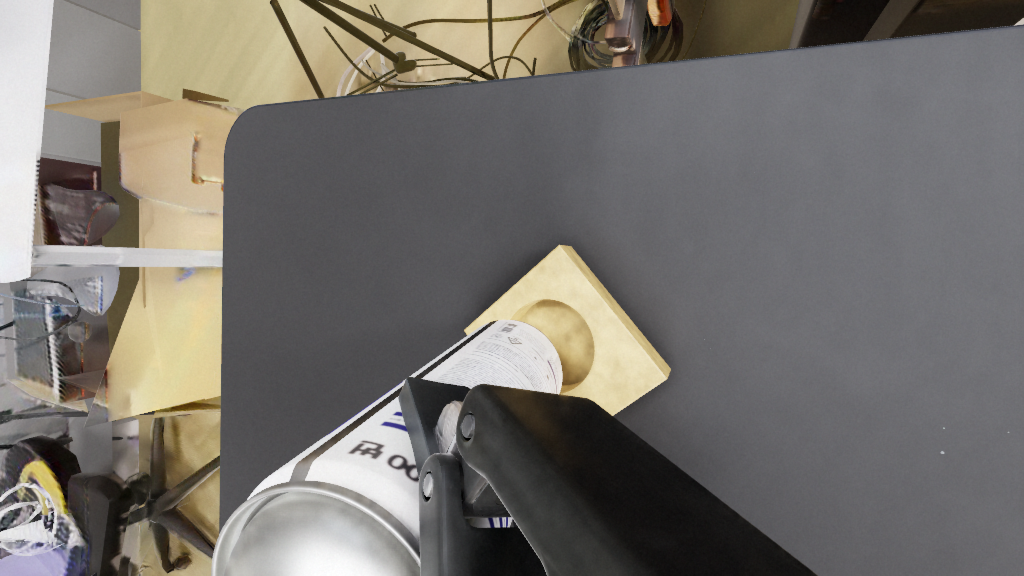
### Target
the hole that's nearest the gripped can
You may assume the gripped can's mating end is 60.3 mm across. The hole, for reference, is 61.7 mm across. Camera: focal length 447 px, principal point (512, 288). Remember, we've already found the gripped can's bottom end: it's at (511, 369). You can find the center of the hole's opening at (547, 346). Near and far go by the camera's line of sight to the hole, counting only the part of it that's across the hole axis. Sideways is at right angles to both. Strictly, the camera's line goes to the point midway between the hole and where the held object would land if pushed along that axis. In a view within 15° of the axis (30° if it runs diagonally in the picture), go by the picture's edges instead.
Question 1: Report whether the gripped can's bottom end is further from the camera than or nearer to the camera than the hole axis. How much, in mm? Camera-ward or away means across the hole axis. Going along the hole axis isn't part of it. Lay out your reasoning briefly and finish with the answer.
Leading end at (511, 369), hole at (547, 346)
Gap along the axis ≈ 40.0 mm
Pushed straight in, it lands at (536, 356)
Its miss has a component of 14.1 px further from the camera
Scale that way ≈ 1.42 px/mm
Offset = 14.1 / 1.42 = 9.9 mm
Answer: 9.9 mm further
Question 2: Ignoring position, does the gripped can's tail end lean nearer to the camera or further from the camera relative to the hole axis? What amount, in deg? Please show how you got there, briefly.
Leading end at (511, 369)
50 mm back along its center line: (485, 402)
If it were straight, that would be at (467, 392)
The difference has a component of 10.7 px nearer to the camera
At about 1.83 px/mm, that's 10.7 / 1.83 = 5.8 mm
Its tail end leans asin(5.8 / 50) = 7° that way, so its leading end points further from the camera
Answer: 7° nearer
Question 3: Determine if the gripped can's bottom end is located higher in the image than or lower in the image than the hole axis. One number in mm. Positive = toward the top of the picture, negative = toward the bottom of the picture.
-2.1
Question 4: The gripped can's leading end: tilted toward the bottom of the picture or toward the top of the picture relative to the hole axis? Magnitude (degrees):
9° up
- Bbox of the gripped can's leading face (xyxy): [462, 319, 562, 418]
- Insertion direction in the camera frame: [0.41, -0.05, 0.91]
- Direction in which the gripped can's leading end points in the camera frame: [0.24, -0.13, 0.96]
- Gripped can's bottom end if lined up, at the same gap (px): (523, 359)
